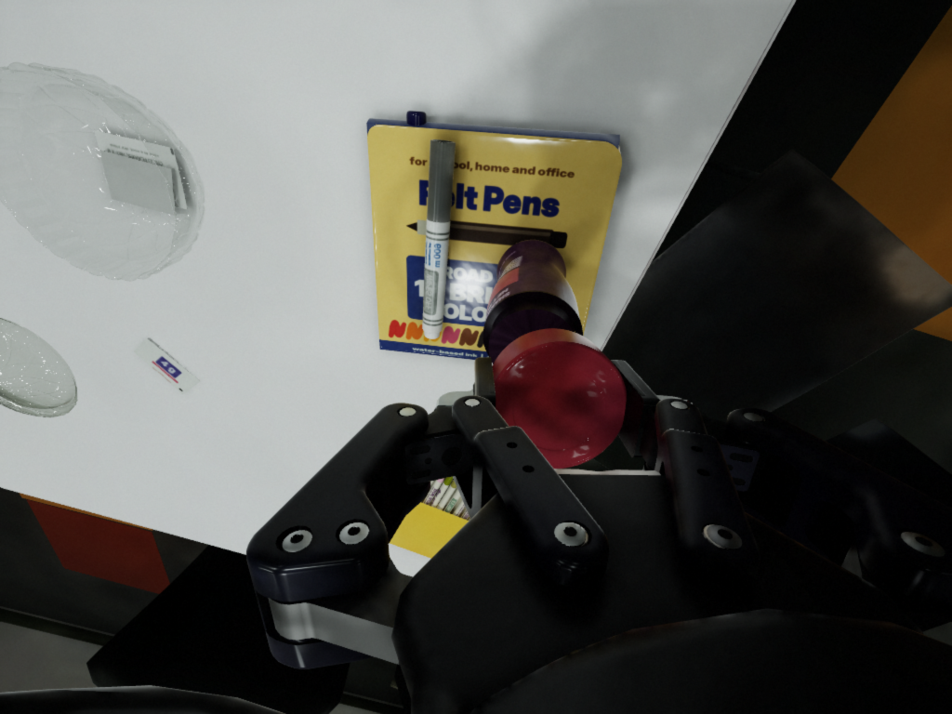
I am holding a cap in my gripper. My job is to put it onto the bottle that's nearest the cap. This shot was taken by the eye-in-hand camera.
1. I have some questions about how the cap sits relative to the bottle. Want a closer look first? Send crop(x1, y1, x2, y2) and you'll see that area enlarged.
crop(450, 200, 710, 460)
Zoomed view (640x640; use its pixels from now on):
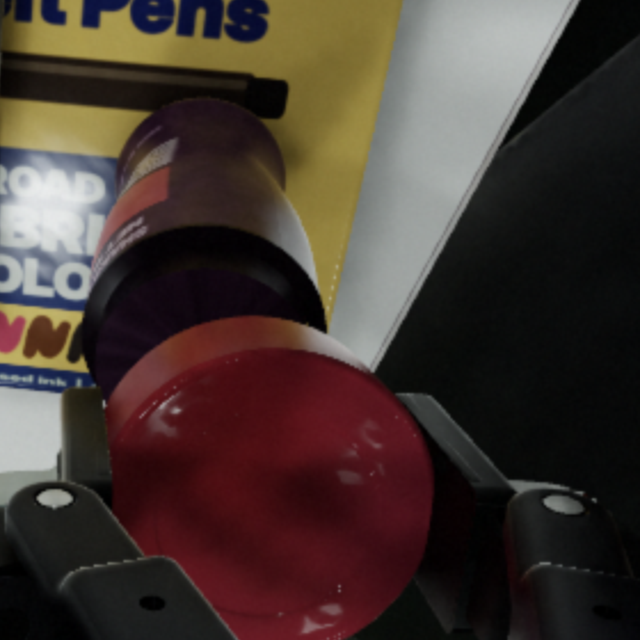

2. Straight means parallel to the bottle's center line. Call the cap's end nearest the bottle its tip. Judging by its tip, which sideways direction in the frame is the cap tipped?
Left

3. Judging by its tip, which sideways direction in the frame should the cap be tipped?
Right

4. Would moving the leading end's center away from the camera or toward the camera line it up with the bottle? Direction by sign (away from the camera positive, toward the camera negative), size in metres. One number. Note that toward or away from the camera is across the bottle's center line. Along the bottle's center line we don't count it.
0.0017

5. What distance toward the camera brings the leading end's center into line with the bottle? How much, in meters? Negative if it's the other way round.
-0.0017
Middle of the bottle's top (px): [202, 367]

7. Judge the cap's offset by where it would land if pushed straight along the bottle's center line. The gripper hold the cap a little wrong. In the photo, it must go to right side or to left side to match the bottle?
Left side

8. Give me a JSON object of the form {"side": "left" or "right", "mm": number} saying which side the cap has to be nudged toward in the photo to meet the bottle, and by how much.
{"side": "left", "mm": 6.4}
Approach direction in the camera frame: [0.11, -0.52, 0.85]
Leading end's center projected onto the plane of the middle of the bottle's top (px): [235, 358]
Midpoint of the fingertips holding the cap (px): [237, 437]
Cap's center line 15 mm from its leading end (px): [260, 500]
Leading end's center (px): [243, 464]

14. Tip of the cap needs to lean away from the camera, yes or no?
No

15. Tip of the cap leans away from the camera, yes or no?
Yes
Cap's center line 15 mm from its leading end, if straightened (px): [248, 522]
